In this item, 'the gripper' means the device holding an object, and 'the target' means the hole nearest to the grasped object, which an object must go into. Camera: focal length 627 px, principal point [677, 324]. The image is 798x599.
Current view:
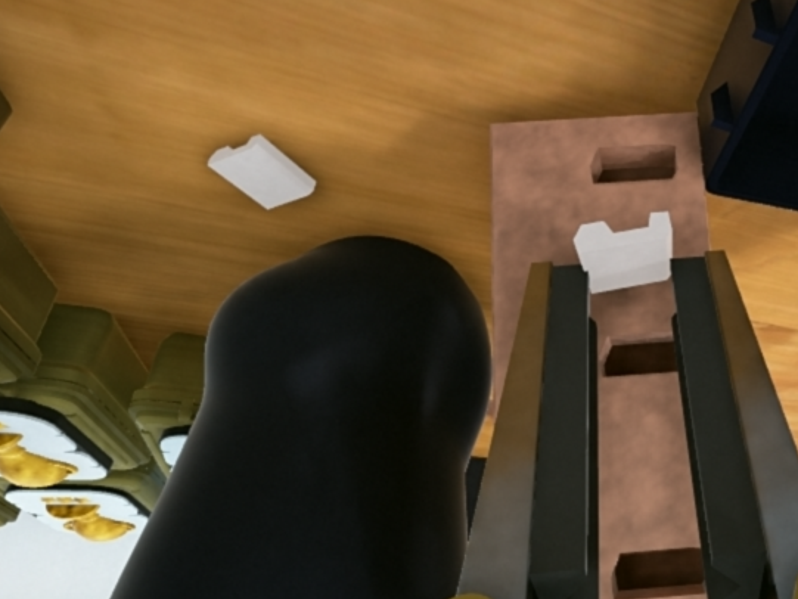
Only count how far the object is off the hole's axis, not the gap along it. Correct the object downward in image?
Yes

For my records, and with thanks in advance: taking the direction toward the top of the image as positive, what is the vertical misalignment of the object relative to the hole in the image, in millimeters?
+14.8 mm

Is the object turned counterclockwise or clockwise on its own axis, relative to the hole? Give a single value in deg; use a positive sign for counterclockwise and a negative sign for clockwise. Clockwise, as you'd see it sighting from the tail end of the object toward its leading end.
7

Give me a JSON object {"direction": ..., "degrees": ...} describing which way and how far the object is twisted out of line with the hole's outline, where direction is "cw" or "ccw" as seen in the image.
{"direction": "ccw", "degrees": 7}

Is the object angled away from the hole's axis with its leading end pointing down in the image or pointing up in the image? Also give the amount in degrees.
Down, 5 degrees

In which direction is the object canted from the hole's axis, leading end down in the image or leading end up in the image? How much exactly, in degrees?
Down, 5 degrees

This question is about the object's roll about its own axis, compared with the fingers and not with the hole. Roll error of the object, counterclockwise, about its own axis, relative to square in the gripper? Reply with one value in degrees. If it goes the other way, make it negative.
6

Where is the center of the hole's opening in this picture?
[646, 353]

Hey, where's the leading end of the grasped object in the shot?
[629, 274]

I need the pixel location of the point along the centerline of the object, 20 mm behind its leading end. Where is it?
[622, 236]

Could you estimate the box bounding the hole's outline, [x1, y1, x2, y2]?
[599, 331, 693, 377]

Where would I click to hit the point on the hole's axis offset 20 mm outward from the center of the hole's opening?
[643, 337]

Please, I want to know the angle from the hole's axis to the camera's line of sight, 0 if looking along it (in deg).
10 degrees

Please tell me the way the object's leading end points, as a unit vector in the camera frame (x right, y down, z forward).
[-0.01, 0.31, 0.95]

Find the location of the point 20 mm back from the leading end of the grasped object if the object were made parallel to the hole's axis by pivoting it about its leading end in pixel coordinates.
[624, 244]

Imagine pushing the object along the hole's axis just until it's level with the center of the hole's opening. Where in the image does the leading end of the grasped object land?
[633, 298]

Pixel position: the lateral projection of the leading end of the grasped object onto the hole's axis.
[643, 337]
